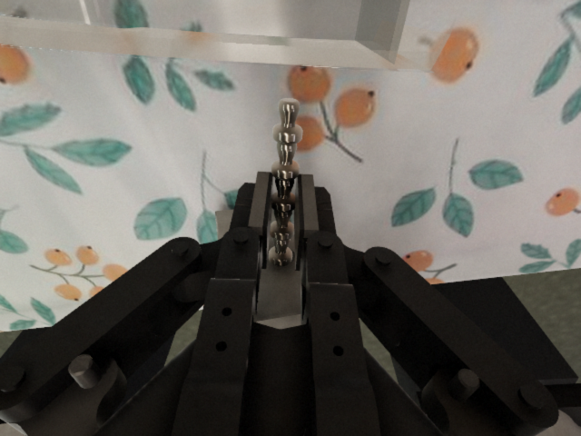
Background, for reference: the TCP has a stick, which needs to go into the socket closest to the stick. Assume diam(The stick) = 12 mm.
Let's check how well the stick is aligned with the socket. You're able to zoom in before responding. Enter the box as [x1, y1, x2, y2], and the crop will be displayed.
[250, 180, 380, 310]
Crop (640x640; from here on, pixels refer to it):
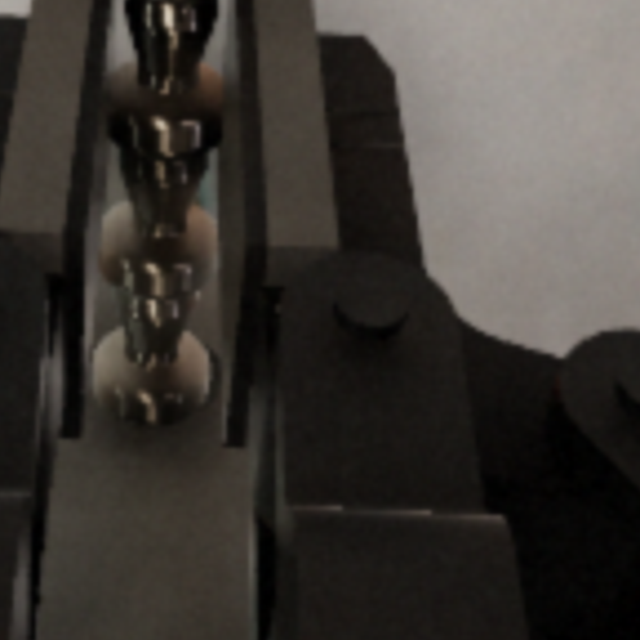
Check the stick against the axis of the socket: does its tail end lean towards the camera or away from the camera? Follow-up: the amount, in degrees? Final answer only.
0°
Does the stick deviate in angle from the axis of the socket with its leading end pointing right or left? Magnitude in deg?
left, 1°
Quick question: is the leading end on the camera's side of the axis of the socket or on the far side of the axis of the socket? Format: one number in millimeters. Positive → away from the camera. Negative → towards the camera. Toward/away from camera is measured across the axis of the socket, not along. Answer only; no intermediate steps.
-5.3
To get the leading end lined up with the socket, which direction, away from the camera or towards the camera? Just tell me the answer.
away
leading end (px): (149, 395)
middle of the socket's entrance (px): (156, 373)
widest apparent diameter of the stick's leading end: 116 px
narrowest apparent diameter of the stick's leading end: 76 px
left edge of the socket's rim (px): (87, 370)
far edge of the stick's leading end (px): (151, 358)
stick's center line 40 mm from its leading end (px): (169, 51)
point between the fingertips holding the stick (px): (168, 99)
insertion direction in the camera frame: [-0.05, 0.84, 0.54]
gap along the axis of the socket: 1.4 mm
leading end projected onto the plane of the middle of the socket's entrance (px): (149, 406)
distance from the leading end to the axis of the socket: 5.4 mm
